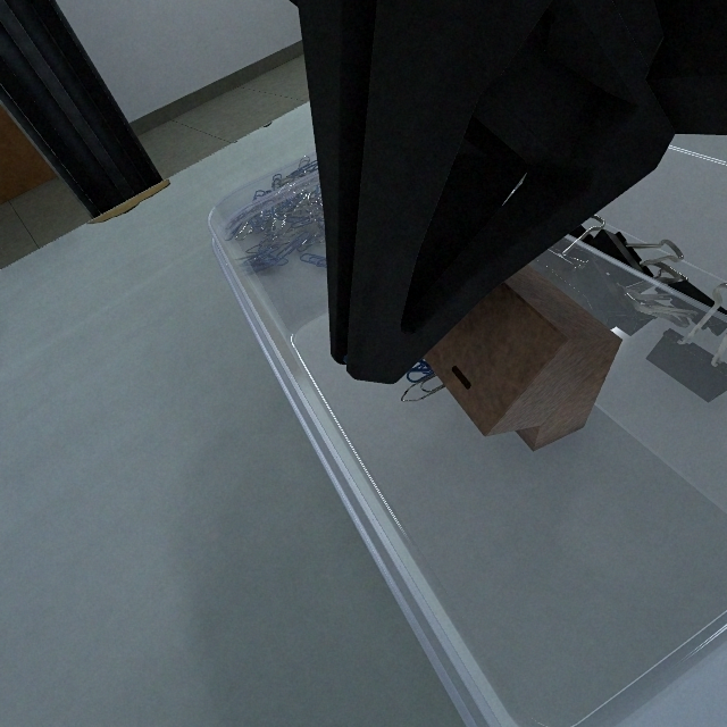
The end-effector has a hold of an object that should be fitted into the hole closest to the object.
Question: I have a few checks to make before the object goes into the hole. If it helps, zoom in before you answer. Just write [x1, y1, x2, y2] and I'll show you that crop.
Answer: [370, 310, 490, 430]
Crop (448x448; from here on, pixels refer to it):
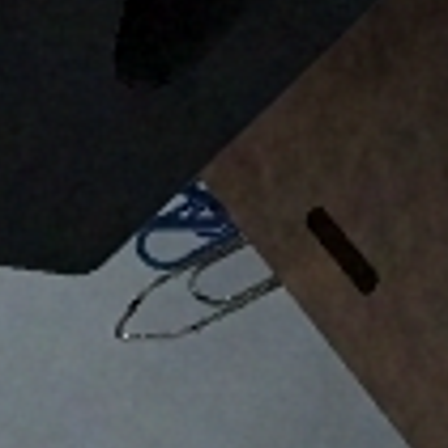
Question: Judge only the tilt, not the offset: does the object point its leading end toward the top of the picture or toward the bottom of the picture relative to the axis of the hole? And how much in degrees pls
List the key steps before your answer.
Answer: Leading end at (217,204)
10 mm back along its center line: (118,200)
If it were straight, that would be at (115,208)
The difference has a component of 7.6 px toward the top of the picture
At about 13.86 px/mm, that's 7.6 / 13.86 = 0.5 mm
Its rear end leans asin(0.5 / 10) = 3° that way, so its leading end points toward the bottom of the picture
=> down, 3 degrees
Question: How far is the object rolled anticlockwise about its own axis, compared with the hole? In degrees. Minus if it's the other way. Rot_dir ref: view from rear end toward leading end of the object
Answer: 14
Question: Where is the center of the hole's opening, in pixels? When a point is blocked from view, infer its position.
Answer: (341,249)
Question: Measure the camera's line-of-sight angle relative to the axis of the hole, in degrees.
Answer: 42 degrees
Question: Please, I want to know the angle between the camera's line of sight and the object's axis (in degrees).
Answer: 44 degrees
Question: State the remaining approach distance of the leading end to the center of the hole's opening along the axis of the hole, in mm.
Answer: 13.9 mm
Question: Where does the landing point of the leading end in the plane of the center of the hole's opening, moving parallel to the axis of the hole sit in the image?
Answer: (343,198)
